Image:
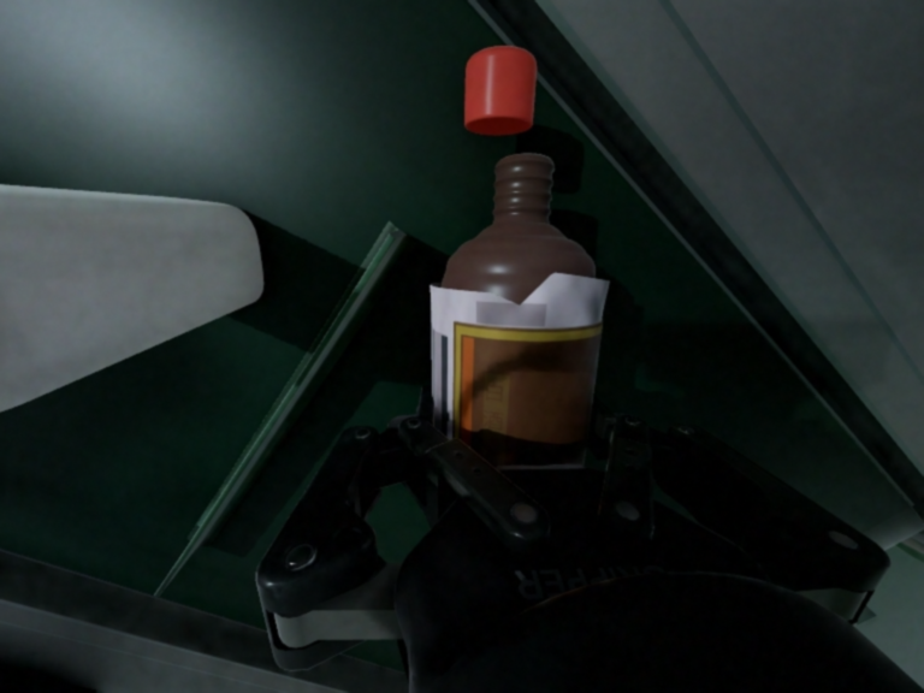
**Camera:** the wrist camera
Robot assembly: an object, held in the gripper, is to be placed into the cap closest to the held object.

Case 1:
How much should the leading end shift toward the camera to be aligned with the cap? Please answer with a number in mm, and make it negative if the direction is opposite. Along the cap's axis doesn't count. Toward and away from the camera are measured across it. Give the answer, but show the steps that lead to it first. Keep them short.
Leading end at (524, 163), cap at (498, 127)
Gap along the axis ≈ 13.4 mm
Pushed straight in, it lands at (527, 123)
Its miss has a component of 3.0 px toward the camera
Scale that way ≈ 0.71 px/mm
Offset = 3.0 / 0.71 = 4.2 mm
Final answer: -4.2
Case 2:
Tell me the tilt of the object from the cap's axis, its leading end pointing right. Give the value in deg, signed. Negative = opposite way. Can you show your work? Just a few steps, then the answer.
Leading end at (524, 163)
50 mm back along its center line: (516, 287)
If it were straight, that would be at (514, 285)
The difference has a component of 1.4 px right
At about 2.2 px/mm, that's 1.4 / 2.2 = 0.6 mm
Its back end leans asin(0.6 / 50) = 1° that way, so its leading end points left
Final answer: -1
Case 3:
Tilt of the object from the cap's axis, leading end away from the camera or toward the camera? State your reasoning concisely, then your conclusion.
If it were straight, the object would be seen about 82° from end-on
It's seen about 73° from end-on
Its back end leans 82 - 73 = 9° toward the camera, so its leading end points away from the camera
Final answer: Away
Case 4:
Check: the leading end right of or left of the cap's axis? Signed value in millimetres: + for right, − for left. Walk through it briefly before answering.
Leading end at (524, 163), cap at (498, 127)
Gap along the axis ≈ 13.4 mm
Pushed straight in, it lands at (527, 123)
Its miss has a component of 29.2 px right
Scale that way ≈ 2.53 px/mm
Offset = 29.2 / 2.53 = 11.5 mm
Final answer: 11.5
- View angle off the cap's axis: 77 degrees
